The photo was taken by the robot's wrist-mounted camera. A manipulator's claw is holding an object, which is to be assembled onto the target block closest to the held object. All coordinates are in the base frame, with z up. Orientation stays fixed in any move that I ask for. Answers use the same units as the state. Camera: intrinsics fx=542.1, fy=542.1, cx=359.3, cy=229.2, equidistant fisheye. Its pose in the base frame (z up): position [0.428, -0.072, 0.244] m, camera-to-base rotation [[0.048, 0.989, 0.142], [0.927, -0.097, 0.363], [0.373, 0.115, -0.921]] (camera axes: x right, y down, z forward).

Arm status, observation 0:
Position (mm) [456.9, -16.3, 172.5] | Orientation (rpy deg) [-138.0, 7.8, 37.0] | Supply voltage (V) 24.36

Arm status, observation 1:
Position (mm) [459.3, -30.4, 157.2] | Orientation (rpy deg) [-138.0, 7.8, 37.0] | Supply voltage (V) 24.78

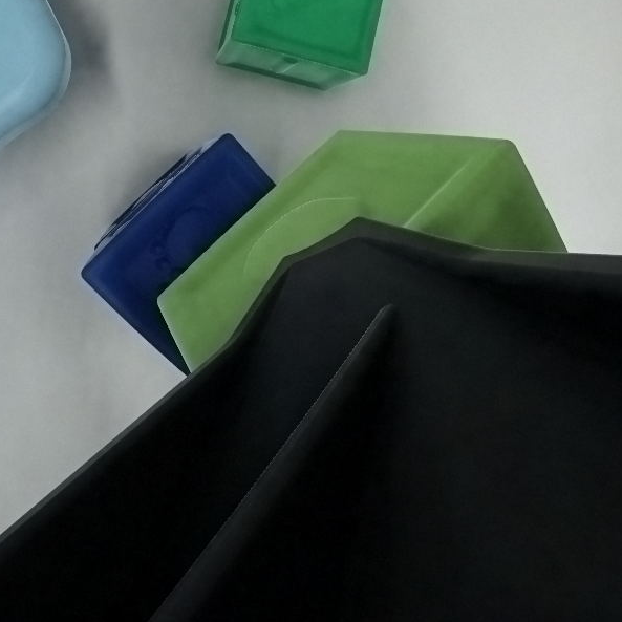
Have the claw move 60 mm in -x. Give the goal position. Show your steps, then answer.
Now at [459.3, -30.4, 157.2]
Move by [-60.0, 0.0, 0.0]
x: 459.3 - 60.0 = 399.3
y: -30.4 + 0.0 = -30.4
z: 157.2 + 0.0 = 157.2
Answer: [399.3, -30.4, 157.2]
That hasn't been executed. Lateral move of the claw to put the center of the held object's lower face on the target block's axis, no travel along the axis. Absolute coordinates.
[457.4, -50.0, 157.2]
